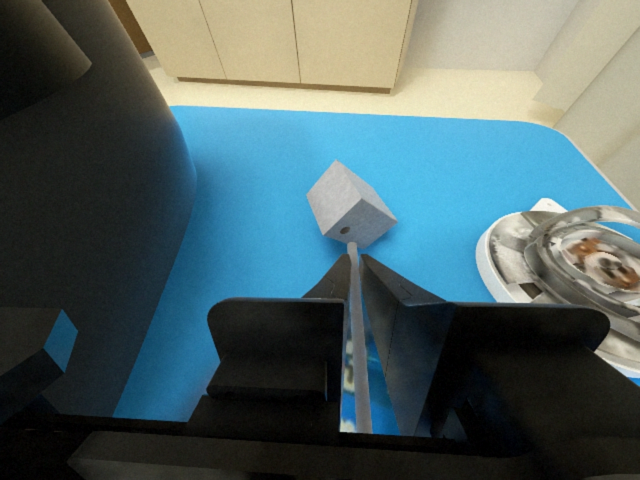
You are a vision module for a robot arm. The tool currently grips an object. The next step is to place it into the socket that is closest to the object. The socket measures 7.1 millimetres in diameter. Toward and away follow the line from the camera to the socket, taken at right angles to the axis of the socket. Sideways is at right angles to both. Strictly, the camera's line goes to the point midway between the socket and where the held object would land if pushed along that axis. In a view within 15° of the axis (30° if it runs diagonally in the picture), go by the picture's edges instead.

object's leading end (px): [351, 244]
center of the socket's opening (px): [345, 230]
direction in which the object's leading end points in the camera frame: [0.03, -0.82, 0.57]
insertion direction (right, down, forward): [-0.30, -0.76, 0.58]
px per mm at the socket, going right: 1.6
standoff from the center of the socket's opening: 9 mm
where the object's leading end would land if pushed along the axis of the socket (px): [346, 233]
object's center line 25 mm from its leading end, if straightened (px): [369, 278]
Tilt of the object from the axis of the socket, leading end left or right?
right
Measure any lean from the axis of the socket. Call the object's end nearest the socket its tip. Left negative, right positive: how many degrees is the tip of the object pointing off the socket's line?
19°
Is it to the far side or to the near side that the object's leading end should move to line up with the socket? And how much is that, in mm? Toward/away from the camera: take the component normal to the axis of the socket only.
4 mm to the near side
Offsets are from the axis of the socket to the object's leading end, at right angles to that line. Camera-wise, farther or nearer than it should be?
Farther
